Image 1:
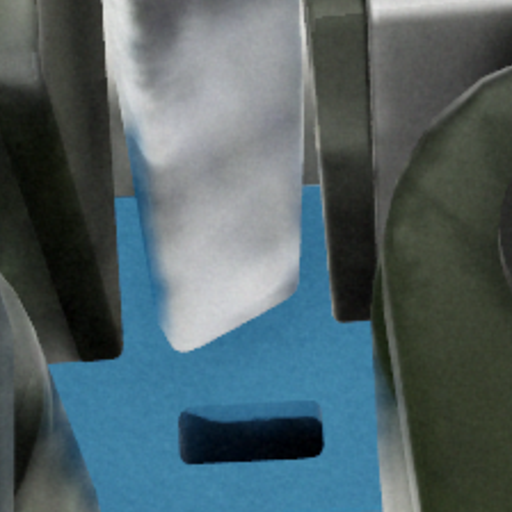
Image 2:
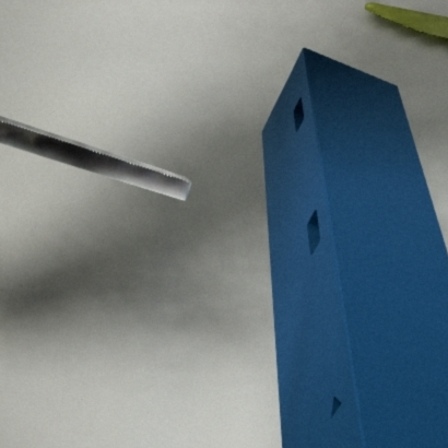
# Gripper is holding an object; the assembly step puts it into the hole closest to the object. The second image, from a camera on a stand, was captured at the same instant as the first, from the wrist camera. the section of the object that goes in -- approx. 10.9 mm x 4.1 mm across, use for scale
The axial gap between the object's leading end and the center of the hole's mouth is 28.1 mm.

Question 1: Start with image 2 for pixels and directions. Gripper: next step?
Twist the object 27 degrees clockwise, as seen from its back end. Then guide it straight in.
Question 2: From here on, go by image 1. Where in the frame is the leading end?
(227, 304)
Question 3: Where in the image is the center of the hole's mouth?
(250, 432)
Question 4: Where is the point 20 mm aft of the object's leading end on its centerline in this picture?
(211, 179)
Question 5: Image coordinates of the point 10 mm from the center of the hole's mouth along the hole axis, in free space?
(243, 388)
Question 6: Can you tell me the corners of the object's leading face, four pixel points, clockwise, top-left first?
(152, 315), (276, 249), (303, 293), (178, 360)
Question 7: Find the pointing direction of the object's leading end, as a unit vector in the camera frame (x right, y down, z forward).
[0.07, 0.54, 0.84]
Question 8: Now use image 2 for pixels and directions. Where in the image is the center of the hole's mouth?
(313, 232)
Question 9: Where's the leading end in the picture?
(187, 189)
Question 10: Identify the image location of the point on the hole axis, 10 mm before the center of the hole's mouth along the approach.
(270, 217)
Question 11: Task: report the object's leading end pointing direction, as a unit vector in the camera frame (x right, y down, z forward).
[0.87, 0.28, 0.39]
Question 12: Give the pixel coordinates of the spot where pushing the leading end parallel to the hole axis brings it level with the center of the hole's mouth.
(314, 231)
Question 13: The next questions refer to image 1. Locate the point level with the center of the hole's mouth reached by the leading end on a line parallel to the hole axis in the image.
(249, 436)
